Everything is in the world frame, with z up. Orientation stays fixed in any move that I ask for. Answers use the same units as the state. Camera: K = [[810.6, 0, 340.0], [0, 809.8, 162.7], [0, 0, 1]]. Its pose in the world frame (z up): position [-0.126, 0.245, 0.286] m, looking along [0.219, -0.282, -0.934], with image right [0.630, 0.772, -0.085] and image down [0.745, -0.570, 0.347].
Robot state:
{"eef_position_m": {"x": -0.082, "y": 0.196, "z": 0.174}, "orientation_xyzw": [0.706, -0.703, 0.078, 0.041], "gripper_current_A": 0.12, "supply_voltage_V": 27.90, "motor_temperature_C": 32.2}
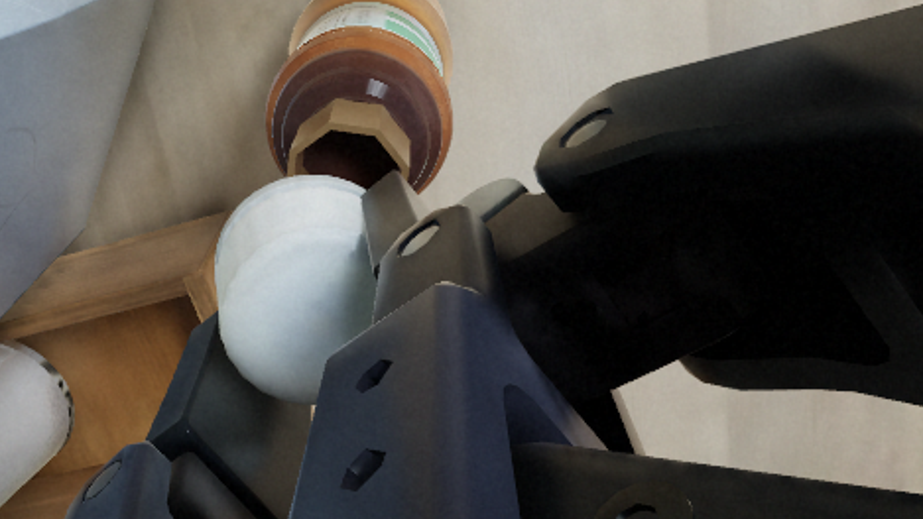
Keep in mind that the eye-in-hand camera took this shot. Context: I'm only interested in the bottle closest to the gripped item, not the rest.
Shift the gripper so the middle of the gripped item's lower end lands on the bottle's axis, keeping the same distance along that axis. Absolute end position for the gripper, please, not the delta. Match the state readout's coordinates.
{"x": -0.082, "y": 0.200, "z": 0.174}
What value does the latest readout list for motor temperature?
32.2 C
